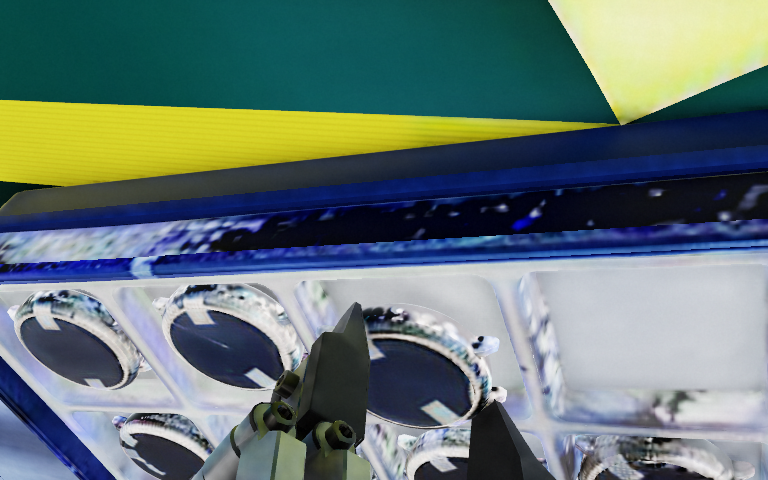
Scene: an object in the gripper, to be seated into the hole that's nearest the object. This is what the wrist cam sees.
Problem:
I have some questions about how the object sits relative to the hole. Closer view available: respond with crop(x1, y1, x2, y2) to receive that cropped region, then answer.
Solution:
crop(180, 10, 650, 480)
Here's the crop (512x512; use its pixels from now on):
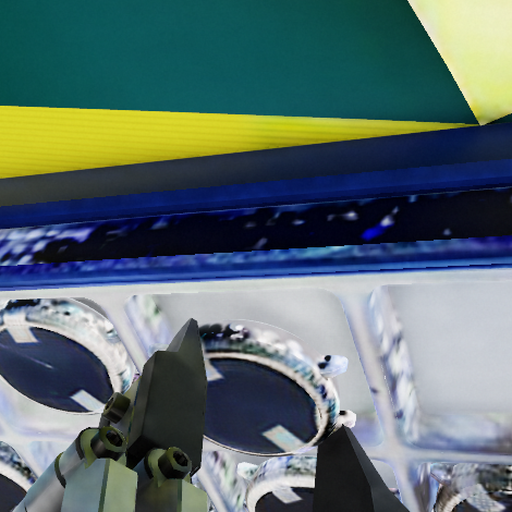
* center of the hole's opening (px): [256, 374]
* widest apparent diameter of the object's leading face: 163 px
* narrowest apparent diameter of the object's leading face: 99 px
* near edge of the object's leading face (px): [271, 319]
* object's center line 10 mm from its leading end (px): [247, 402]
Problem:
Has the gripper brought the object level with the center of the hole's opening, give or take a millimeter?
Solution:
yes
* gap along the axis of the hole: 1 mm
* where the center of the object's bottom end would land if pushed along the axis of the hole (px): [256, 368]
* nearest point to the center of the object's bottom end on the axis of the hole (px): [255, 376]
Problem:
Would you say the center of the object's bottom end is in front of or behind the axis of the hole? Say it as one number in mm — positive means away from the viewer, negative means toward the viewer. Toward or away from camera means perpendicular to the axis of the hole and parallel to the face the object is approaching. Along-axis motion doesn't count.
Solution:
-2
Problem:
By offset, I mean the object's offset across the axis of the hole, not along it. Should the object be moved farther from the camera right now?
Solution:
Yes
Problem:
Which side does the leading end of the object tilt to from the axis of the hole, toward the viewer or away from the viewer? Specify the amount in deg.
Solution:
1 degree away
